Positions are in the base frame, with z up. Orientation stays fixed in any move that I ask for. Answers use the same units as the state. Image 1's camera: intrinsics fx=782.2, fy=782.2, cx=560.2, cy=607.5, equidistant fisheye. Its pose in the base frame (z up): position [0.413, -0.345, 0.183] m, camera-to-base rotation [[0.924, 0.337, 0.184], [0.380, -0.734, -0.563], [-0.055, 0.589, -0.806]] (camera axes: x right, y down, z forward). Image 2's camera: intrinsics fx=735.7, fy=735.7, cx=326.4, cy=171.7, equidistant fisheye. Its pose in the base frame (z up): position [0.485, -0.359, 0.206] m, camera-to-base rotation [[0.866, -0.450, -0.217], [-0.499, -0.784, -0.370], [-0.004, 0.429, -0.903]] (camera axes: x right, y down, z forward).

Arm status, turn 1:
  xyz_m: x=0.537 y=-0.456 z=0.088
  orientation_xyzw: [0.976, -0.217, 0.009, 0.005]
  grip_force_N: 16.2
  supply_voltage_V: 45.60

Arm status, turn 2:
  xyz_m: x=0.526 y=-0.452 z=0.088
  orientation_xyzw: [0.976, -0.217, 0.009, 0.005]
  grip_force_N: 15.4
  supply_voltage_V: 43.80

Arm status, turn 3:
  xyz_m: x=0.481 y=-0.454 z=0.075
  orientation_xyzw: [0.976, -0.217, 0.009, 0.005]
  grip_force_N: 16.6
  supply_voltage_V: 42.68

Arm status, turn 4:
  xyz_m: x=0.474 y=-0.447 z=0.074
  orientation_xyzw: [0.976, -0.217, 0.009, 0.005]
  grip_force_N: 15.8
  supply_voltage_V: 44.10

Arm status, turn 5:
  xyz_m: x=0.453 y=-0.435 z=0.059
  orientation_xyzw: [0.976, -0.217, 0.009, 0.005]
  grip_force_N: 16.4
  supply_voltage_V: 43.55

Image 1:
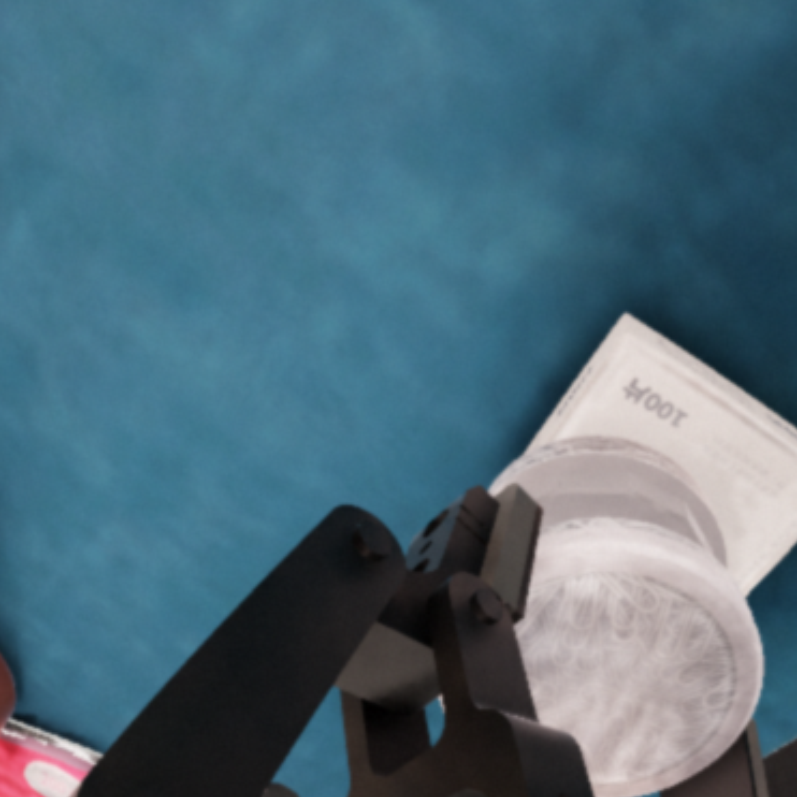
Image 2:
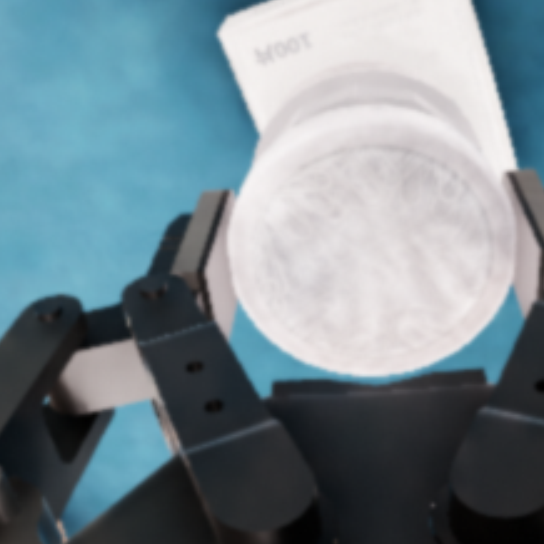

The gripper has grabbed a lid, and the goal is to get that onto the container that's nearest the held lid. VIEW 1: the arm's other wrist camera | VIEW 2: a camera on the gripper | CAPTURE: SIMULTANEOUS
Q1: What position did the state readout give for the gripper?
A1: x=0.453 y=-0.435 z=0.059

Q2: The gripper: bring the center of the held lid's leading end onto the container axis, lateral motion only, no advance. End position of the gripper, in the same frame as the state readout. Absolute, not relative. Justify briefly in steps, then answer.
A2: Now at x=0.453 y=-0.435 z=0.059
Move by x=0.000 y=-0.003 z=0.000
x: 0.453 + 0.000 = 0.453
y: -0.435 - 0.003 = -0.438
z: 0.059 + 0.000 = 0.059
So: x=0.453 y=-0.438 z=0.059

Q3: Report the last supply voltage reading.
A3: 43.55 V
